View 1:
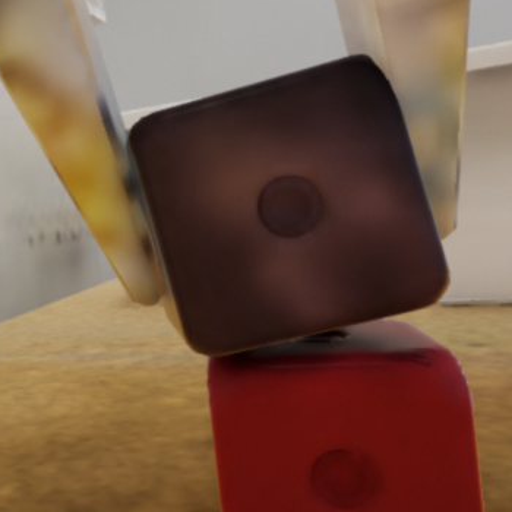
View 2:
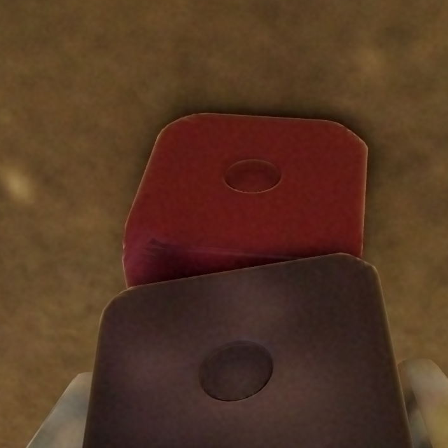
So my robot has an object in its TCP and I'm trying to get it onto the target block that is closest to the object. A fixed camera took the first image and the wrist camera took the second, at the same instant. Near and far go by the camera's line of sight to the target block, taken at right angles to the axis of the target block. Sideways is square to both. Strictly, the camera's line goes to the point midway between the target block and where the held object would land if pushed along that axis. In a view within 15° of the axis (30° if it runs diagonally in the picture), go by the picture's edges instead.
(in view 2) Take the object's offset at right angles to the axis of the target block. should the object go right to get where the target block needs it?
no

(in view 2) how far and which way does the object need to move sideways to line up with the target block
3.1 mm left

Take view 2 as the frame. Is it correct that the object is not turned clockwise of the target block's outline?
Yes

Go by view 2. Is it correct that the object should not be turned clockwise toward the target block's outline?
No

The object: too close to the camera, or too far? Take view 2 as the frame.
Too close

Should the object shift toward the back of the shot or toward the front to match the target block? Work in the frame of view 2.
Toward the back

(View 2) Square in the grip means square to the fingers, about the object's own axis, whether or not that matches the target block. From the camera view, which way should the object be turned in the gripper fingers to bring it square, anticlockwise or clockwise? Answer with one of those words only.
clockwise

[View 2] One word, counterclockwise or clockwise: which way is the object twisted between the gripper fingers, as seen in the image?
counterclockwise

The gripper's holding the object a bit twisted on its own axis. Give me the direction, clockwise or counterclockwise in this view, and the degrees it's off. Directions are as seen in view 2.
Counterclockwise, 10°

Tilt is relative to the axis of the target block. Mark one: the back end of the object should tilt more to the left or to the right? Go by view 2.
left
